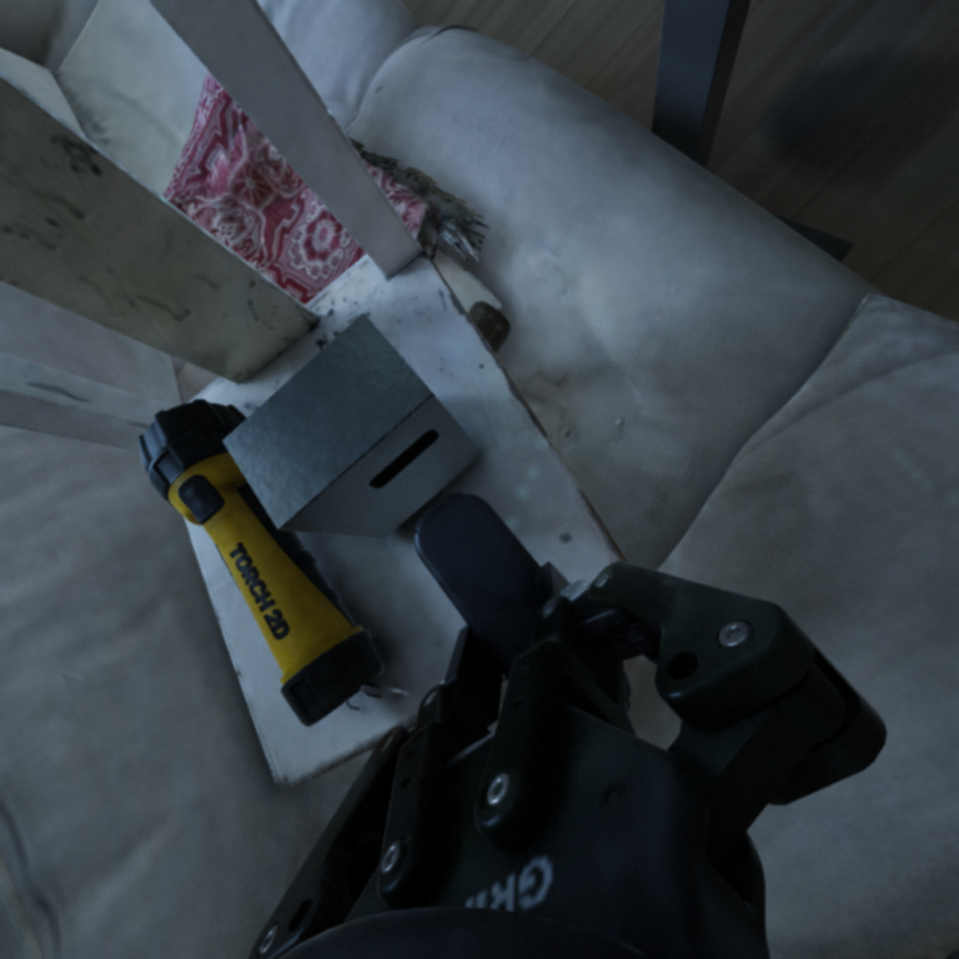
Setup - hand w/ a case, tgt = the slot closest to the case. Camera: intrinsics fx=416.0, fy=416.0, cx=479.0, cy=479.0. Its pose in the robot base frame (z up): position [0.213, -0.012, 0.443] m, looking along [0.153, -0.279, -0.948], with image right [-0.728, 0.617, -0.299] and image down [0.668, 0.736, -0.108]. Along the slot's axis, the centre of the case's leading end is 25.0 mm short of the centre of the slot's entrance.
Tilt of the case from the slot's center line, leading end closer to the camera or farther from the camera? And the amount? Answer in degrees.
1 degree closer
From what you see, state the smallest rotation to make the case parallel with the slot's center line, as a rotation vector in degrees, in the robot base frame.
[1, 0, 1]
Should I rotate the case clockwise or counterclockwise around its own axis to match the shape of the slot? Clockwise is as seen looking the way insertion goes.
Counterclockwise
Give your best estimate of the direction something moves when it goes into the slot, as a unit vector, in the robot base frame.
[0.00, -1.00, 0.00]
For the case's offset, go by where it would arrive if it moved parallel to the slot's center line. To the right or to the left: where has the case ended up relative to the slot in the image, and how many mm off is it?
To the left, 2.0 mm
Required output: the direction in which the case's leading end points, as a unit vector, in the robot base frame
[-0.01, -1.00, 0.01]
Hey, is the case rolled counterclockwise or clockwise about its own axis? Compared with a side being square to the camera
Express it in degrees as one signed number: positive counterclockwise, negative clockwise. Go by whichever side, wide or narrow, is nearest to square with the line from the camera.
1
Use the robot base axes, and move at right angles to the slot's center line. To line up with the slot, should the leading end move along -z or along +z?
+z
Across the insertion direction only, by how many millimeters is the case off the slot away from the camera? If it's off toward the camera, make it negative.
+3.8 mm
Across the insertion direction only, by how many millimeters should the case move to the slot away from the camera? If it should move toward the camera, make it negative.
-3.8 mm
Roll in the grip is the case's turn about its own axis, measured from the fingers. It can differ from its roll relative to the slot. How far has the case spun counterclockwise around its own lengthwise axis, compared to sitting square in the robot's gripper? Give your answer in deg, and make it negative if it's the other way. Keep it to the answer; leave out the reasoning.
-18
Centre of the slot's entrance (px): (404, 459)
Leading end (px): (434, 505)
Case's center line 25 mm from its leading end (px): (468, 549)
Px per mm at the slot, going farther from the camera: 0.9
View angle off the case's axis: 74 degrees
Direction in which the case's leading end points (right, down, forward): [-0.61, -0.74, 0.26]
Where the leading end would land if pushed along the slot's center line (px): (403, 465)
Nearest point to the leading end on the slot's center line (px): (436, 500)
